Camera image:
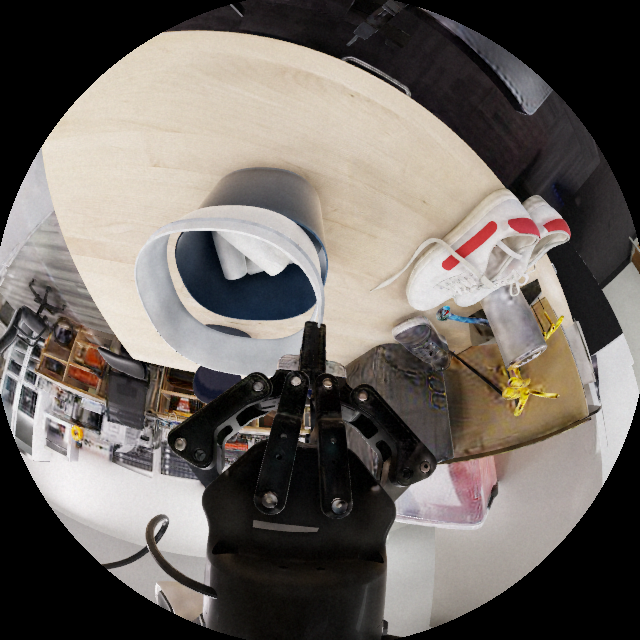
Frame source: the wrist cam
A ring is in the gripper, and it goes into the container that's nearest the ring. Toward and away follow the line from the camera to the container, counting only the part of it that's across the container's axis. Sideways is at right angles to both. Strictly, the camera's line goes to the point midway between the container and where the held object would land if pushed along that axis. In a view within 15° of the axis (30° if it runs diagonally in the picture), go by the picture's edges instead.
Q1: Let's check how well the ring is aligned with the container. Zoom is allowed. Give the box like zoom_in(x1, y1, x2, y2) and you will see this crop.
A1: zoom_in(80, 60, 440, 420)
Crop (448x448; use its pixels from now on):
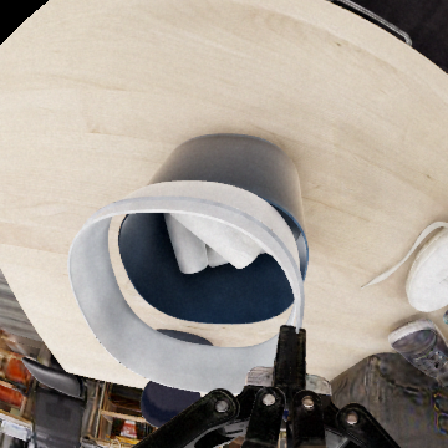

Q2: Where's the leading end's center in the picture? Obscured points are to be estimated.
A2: (196, 279)

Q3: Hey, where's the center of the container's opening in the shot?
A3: (211, 272)

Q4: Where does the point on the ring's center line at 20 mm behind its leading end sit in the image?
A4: (186, 300)

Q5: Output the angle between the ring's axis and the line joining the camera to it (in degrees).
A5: 41.5

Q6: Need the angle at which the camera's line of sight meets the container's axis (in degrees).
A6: 48.2

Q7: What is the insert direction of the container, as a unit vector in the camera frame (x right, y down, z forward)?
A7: [-0.05, -0.84, 0.54]

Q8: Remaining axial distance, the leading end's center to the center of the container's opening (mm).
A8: 18.7 mm

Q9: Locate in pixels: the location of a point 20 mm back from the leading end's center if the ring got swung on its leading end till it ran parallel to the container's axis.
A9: (191, 305)

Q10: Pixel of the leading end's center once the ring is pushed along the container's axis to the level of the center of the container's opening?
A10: (201, 258)

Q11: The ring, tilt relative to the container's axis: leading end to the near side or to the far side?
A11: Far side

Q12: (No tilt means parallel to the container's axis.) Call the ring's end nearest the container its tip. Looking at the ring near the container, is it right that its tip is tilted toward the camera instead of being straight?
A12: No

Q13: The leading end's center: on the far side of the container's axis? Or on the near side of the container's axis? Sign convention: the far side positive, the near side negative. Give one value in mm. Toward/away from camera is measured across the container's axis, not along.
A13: -11.2

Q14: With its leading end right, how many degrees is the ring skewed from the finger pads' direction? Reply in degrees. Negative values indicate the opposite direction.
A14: -0.3
